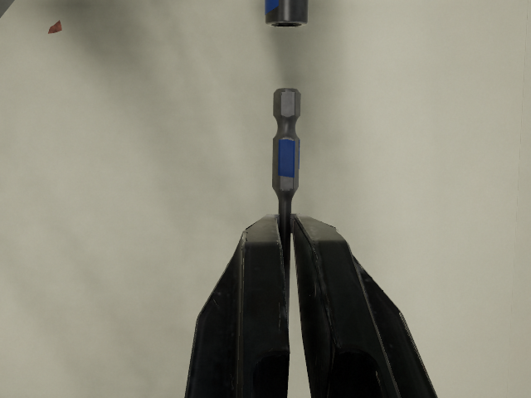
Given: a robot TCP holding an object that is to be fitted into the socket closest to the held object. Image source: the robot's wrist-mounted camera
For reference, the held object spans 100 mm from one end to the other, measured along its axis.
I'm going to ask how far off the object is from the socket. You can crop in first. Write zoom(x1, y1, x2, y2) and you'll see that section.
zoom(140, 0, 350, 210)
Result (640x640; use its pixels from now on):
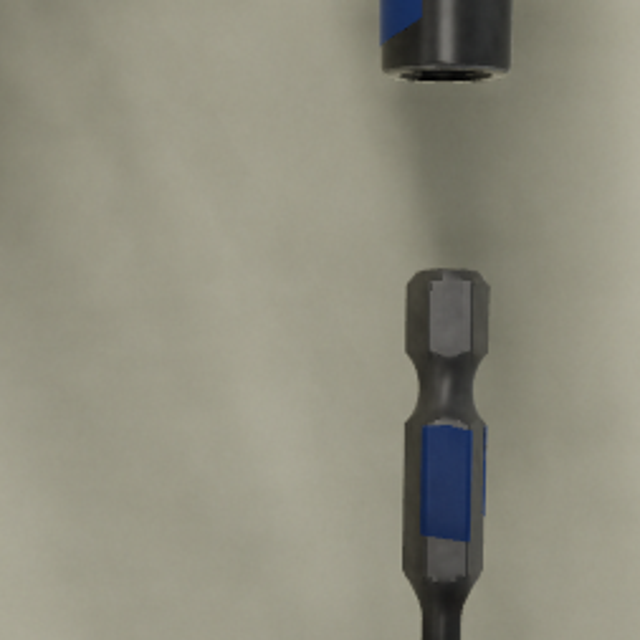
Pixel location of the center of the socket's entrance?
(445, 76)
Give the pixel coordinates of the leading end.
(448, 271)
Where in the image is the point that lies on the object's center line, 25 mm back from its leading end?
(442, 565)
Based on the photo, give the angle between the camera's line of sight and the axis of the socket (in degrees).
84°
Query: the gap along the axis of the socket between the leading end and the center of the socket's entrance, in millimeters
14.9 mm
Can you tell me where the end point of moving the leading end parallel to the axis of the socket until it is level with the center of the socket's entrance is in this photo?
(451, 80)
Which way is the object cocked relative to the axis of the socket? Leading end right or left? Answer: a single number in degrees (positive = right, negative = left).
0
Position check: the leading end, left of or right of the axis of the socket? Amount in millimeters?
Right, 0.4 mm
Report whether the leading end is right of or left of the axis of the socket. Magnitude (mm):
Right, 0.4 mm
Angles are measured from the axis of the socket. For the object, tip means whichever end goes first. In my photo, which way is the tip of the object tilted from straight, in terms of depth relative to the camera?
Away from the camera
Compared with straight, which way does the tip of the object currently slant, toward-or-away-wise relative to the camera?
Away from the camera
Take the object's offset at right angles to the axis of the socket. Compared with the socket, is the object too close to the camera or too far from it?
Too far
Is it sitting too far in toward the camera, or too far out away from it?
Too far out away from it
